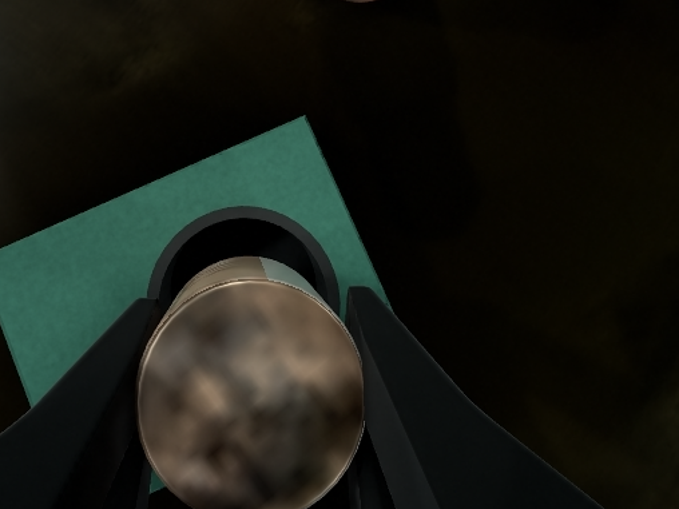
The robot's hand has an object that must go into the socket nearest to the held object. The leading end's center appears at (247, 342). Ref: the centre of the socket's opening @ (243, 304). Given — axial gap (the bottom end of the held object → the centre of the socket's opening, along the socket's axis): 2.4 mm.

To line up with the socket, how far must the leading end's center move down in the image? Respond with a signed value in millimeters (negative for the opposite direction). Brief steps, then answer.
Leading end at (247, 342), socket at (243, 304)
Gap along the axis ≈ 2.4 mm
Pushed straight in, it lands at (247, 339)
Its miss has a component of 34.8 px down in the image
Scale that way ≈ 6.61 px/mm
Offset = 34.8 / 6.61 = 5.3 mm
Final answer: -5.3
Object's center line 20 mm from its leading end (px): (249, 369)
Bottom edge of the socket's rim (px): (243, 394)
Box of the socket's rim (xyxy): [158, 218, 327, 394]
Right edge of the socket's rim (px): (328, 304)
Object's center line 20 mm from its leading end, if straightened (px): (248, 370)
